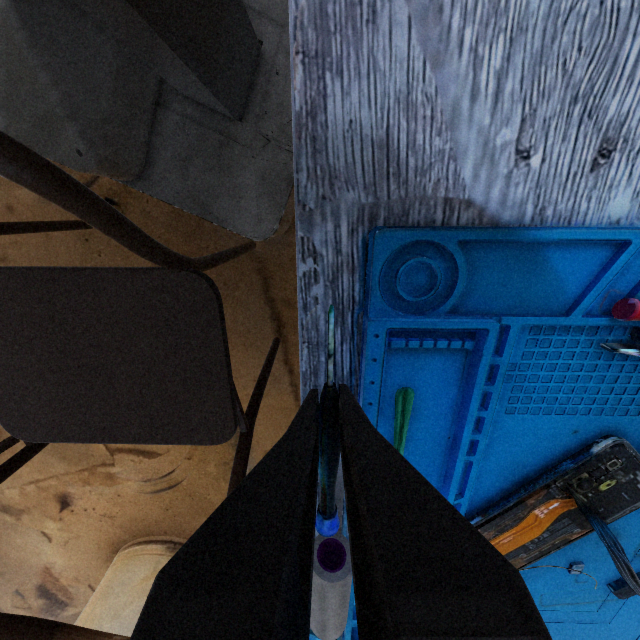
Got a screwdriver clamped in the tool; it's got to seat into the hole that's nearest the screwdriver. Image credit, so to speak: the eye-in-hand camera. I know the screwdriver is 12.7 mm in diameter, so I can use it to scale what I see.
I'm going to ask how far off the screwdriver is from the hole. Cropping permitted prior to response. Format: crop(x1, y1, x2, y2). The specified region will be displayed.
crop(280, 450, 430, 600)
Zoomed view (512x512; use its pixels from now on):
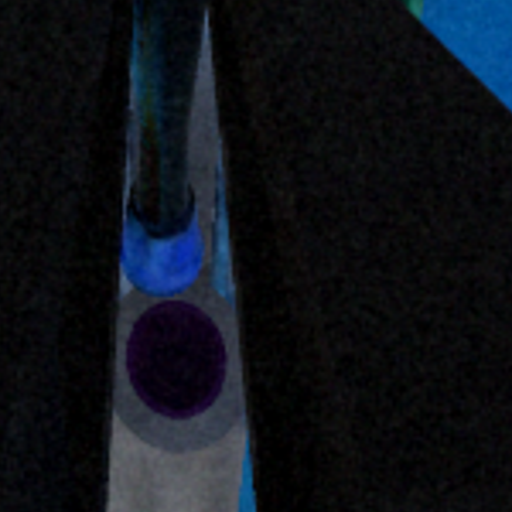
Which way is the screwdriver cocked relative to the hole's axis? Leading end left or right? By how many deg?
Right, 1°
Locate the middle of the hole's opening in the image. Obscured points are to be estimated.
(176, 356)
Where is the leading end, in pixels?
(160, 254)
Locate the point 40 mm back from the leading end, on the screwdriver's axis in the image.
(164, 58)
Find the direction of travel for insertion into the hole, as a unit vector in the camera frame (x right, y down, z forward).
[-0.03, 0.93, 0.36]
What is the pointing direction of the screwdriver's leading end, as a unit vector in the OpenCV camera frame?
[0.00, 0.93, 0.36]
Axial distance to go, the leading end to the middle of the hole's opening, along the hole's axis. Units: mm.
23.9 mm
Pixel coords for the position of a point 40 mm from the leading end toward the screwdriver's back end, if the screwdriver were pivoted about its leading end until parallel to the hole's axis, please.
(171, 58)
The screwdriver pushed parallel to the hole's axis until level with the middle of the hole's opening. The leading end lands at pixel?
(154, 352)
